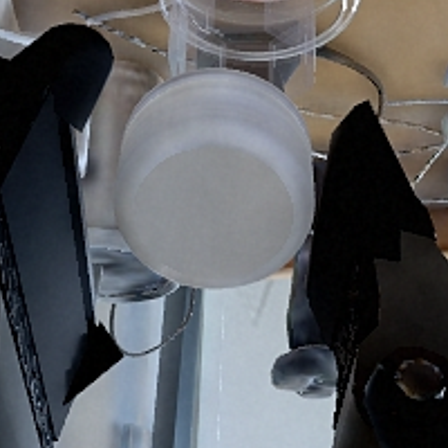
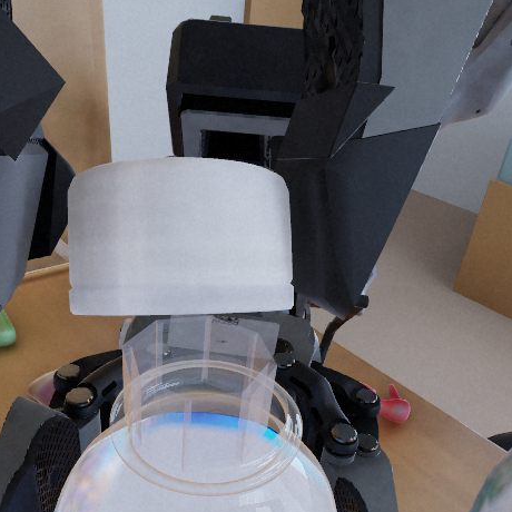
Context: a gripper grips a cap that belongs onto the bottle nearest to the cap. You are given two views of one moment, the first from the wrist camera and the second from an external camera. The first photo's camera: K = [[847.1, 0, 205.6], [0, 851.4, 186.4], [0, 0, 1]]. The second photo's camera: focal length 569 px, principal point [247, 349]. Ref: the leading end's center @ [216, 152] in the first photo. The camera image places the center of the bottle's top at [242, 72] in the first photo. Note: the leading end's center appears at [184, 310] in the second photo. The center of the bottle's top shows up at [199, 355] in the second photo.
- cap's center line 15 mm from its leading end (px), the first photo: [213, 206]
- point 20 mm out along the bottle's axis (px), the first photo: [238, 184]
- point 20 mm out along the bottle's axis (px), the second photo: [206, 236]
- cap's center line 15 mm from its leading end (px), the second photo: [180, 198]
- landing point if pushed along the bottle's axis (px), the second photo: [181, 378]
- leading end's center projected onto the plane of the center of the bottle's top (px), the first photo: [219, 91]
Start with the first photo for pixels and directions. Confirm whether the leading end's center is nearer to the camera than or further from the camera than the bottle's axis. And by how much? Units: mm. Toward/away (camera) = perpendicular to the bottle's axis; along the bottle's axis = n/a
further, 5.6 mm
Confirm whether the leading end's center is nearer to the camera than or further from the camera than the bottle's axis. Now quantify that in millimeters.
further, 5.6 mm
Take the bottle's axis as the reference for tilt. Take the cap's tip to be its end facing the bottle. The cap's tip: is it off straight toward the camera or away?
Away, by 29°.
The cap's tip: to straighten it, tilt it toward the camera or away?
Toward, by 29°.
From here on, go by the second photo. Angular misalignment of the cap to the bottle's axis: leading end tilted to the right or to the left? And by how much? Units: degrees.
right, 5°
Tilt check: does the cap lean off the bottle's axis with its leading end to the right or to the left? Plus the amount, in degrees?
right, 5°
